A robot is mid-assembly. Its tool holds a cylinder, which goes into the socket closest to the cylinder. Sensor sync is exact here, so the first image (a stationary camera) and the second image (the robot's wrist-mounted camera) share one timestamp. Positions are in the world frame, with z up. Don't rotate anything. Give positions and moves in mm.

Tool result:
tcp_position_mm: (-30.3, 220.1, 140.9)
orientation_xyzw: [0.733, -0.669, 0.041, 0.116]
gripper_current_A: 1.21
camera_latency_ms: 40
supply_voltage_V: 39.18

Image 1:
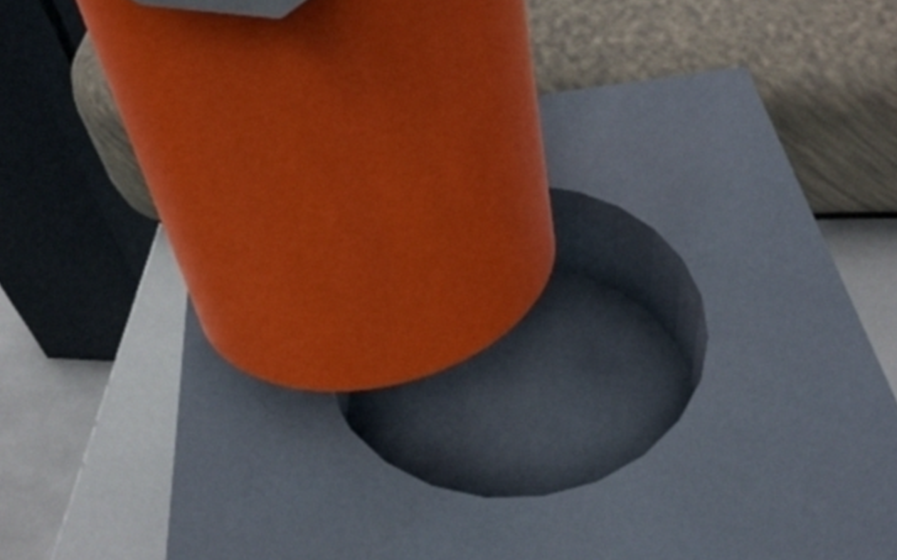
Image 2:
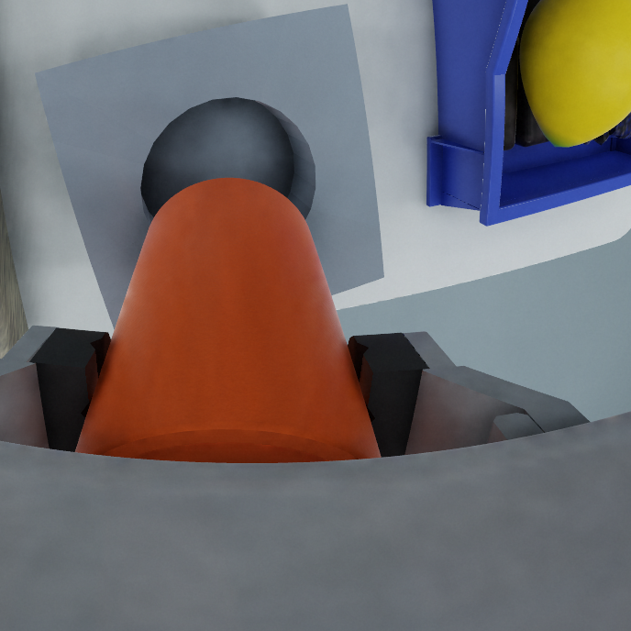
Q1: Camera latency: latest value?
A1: 40 ms
